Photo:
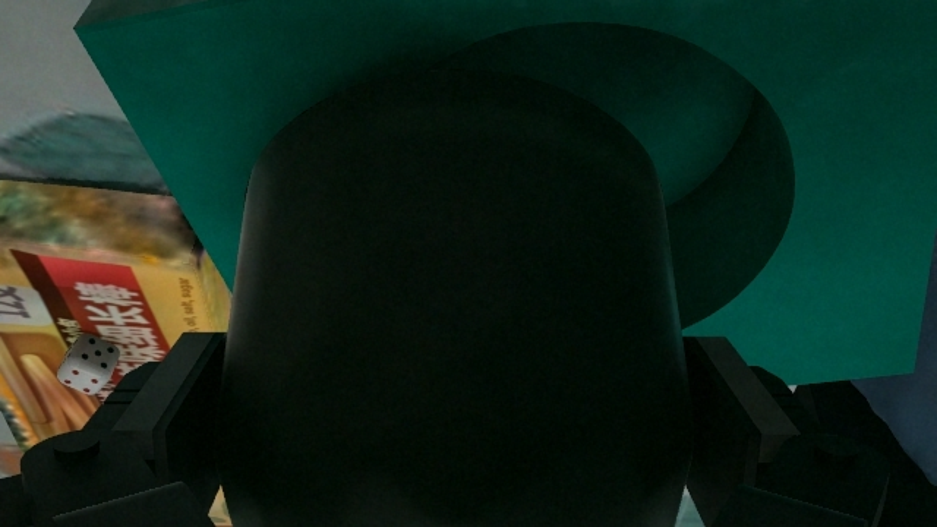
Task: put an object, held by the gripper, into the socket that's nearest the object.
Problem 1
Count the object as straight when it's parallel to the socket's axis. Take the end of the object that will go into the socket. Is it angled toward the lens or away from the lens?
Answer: Toward the lens
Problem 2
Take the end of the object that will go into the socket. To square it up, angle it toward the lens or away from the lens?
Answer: Away from the lens
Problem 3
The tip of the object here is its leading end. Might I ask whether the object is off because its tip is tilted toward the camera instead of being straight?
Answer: Yes
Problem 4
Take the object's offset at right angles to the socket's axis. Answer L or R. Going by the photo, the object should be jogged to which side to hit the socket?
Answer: R
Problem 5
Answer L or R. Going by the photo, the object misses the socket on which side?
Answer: L
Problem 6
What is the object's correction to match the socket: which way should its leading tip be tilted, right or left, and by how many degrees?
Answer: Right, 3 degrees
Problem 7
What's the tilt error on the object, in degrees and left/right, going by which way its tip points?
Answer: 3° left
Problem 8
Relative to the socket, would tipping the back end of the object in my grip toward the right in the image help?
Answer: No
